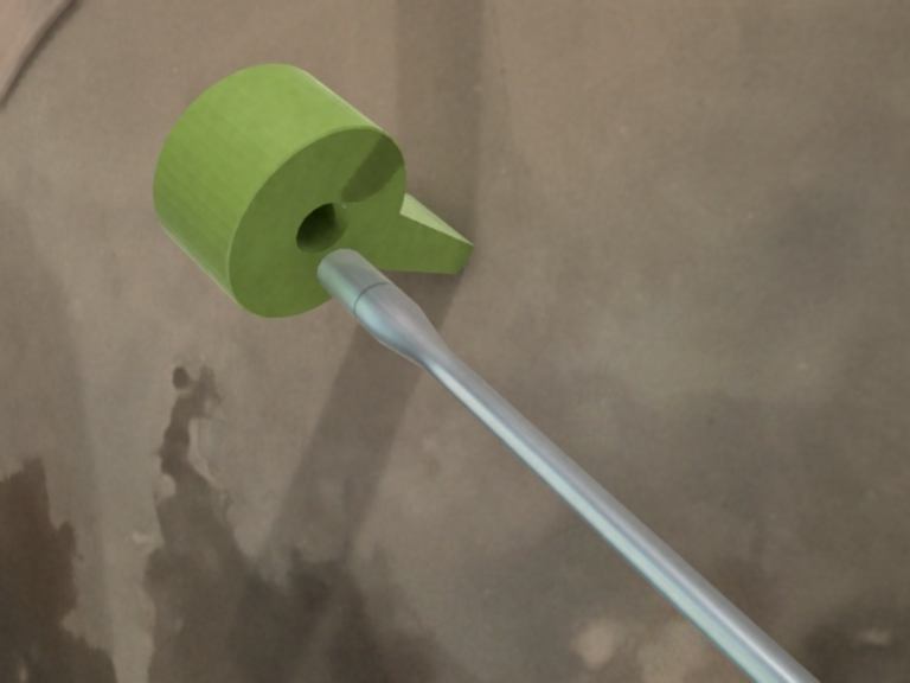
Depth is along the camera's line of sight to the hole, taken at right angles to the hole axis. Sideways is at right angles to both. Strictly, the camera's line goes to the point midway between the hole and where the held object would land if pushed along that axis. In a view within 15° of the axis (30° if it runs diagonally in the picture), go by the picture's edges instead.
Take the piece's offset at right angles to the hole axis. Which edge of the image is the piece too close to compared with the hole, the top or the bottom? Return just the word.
bottom

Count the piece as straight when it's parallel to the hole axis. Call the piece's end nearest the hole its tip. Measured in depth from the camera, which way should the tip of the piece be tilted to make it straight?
Toward the camera

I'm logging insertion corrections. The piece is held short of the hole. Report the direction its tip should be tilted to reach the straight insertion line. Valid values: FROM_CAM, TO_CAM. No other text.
TO_CAM
